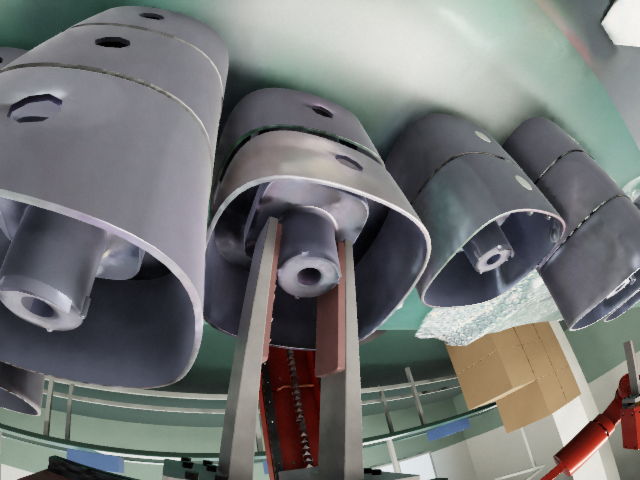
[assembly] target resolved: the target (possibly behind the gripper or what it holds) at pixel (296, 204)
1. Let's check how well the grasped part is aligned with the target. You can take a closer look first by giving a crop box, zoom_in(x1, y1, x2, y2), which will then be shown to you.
zoom_in(120, 10, 500, 390)
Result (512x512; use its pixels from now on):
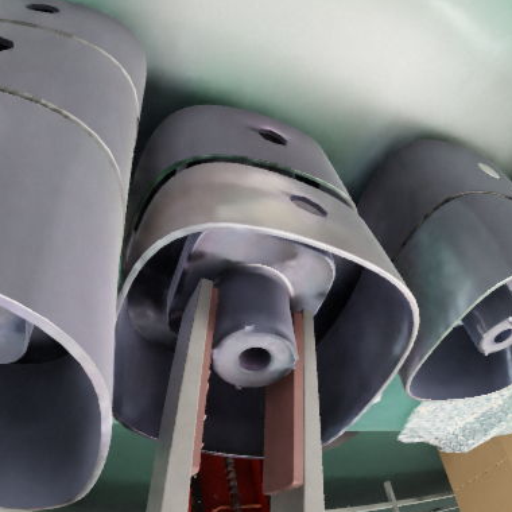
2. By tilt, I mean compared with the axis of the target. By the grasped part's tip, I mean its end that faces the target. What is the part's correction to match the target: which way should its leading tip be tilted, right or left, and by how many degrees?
Left, 2 degrees
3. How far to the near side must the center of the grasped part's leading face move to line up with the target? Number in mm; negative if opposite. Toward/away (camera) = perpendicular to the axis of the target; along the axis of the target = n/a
1
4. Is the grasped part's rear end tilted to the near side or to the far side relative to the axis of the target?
Near side
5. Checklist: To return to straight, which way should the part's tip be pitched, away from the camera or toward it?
The tip should be pitched 12° toward the camera.
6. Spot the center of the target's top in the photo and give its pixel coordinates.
(237, 262)
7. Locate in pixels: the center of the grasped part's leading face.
(245, 282)
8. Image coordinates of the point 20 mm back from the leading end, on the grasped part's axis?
(249, 319)
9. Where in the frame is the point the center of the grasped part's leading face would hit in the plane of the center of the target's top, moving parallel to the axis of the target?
(241, 263)
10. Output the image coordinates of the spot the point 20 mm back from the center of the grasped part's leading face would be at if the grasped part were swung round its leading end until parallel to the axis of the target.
(253, 327)
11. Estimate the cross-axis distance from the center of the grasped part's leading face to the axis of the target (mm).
1
